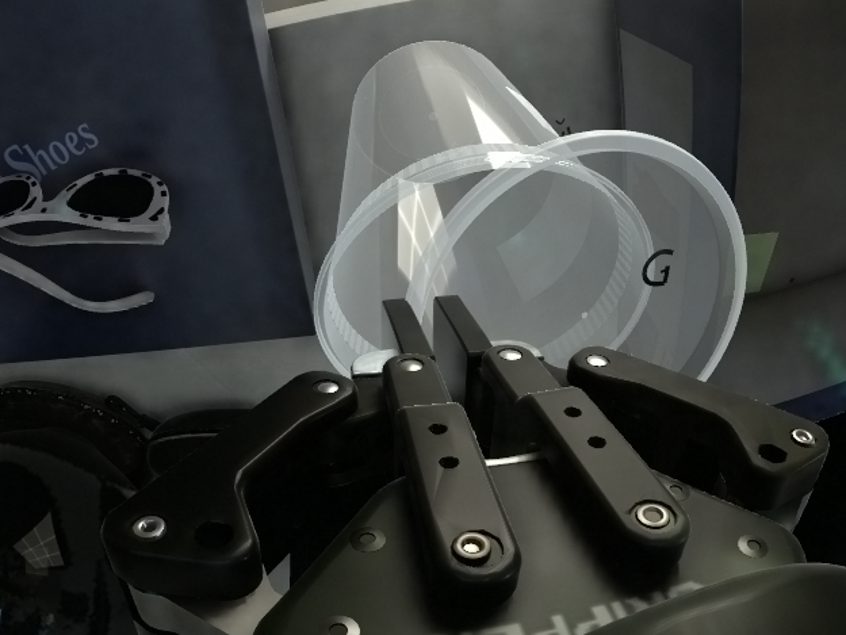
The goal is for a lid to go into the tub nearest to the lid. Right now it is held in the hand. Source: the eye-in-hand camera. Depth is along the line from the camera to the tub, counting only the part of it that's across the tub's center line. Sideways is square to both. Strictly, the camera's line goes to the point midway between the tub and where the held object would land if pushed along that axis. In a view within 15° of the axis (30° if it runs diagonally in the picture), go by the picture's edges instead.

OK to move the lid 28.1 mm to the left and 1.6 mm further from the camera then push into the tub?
Not yet. Swing the lid's rear end 9° to the left and 13° further from the camera, pivoting on its leading end. Then make that move, and push it straight in.

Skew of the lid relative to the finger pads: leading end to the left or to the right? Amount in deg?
1° right
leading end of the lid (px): (583, 314)
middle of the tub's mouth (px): (490, 310)
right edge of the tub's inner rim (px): (644, 252)
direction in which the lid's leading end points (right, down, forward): [-0.05, -0.46, 0.89]
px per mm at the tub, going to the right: 3.0
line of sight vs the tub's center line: 47°
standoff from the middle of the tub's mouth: 16.7 mm
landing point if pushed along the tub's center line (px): (568, 278)
